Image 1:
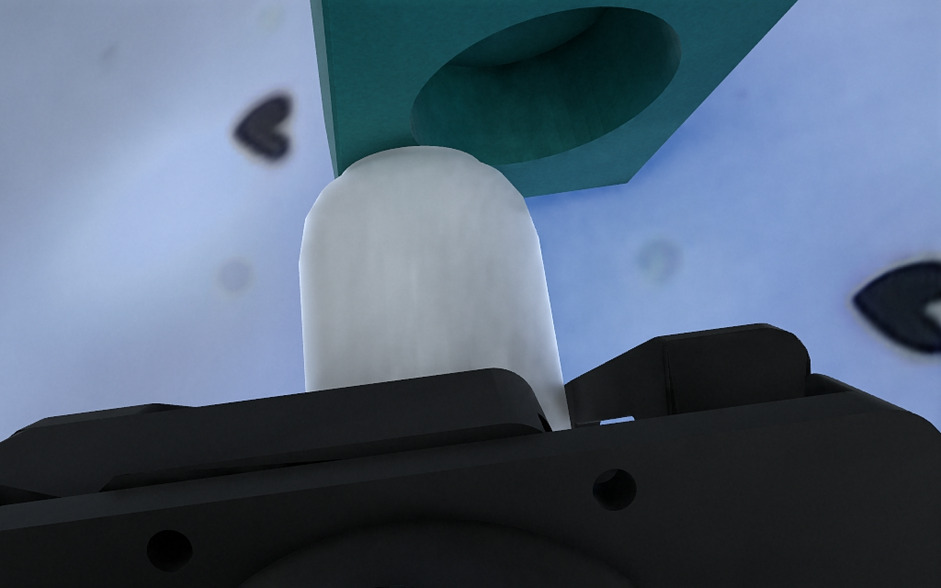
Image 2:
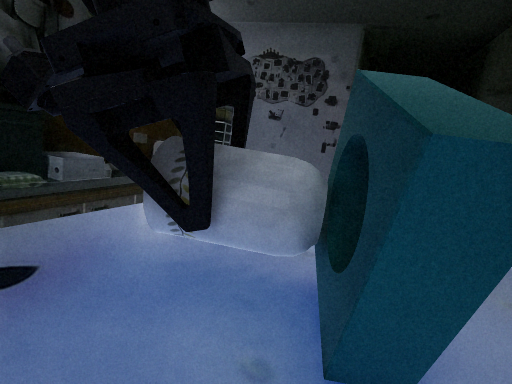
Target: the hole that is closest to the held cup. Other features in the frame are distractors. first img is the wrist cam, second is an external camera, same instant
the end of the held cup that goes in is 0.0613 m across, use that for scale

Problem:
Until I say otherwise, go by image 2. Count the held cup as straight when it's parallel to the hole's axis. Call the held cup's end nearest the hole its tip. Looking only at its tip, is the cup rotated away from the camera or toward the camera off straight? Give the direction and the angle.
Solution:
Toward the camera, 4°
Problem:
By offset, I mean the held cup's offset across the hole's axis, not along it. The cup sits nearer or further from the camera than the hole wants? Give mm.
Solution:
Further, 40.3 mm.
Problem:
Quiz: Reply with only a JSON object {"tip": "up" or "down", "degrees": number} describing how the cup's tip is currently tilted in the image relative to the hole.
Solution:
{"tip": "down", "degrees": 2}
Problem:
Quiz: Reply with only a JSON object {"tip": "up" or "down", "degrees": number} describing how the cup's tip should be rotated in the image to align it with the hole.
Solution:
{"tip": "up", "degrees": 2}
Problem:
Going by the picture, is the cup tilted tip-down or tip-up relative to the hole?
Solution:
tip-down
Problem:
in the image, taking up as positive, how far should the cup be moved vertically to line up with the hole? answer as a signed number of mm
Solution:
+7.2 mm
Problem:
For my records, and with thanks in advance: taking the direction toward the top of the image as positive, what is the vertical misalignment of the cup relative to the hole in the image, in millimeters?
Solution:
-7.2 mm
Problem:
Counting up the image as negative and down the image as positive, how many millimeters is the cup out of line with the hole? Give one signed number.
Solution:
+7.2 mm
